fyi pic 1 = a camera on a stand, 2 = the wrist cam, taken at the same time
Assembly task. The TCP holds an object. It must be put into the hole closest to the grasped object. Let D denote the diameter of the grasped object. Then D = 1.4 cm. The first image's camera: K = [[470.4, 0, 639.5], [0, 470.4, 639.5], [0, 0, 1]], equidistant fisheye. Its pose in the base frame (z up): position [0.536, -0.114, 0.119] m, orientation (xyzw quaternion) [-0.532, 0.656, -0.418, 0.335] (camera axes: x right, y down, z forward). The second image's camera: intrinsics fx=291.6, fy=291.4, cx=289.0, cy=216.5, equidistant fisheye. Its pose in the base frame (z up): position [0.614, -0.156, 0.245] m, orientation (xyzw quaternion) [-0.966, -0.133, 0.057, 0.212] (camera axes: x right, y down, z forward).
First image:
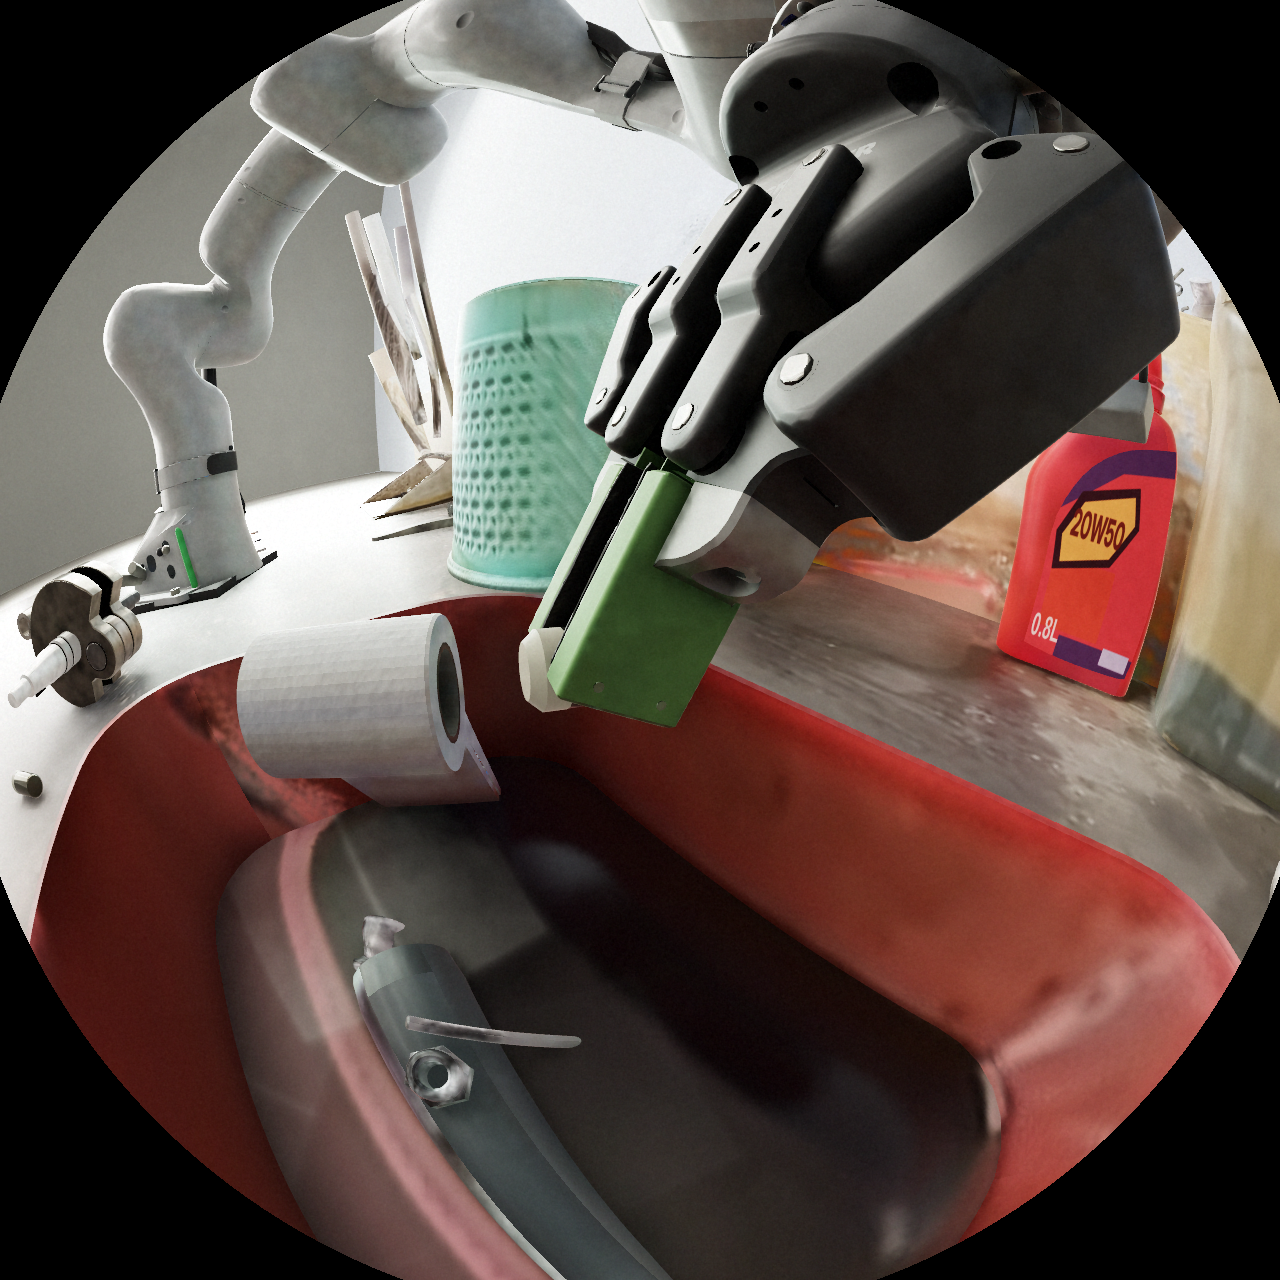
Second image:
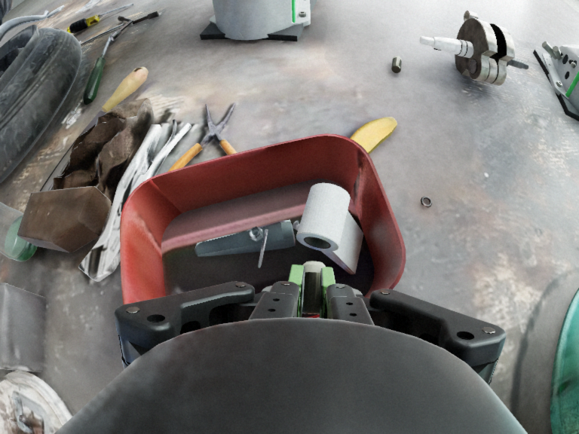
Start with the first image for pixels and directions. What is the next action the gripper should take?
Swing the object's tail end 13° to the near side, pivoting on its leading end. Shift the object 2.4 mm toward the bottom of the picture. Then push it straight in.

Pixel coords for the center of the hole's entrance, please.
x=449, y=692

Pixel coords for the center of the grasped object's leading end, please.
x=524, y=671

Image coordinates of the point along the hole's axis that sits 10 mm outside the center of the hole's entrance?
x=507, y=687

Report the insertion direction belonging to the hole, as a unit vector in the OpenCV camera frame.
[-0.98, 0.08, -0.19]

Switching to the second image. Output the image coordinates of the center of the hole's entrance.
x=317, y=242

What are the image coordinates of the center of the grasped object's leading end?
x=314, y=262

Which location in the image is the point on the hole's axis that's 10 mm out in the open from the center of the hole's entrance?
x=312, y=258

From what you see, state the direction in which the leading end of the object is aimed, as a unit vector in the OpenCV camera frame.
[0.07, -0.94, 0.33]

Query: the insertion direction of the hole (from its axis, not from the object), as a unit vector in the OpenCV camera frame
[0.28, -0.87, 0.39]

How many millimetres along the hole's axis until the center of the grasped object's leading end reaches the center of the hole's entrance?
13.1 mm

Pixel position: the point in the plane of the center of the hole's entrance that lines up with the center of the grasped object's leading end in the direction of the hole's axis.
x=319, y=242

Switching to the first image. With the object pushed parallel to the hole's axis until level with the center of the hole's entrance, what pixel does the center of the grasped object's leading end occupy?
x=448, y=678
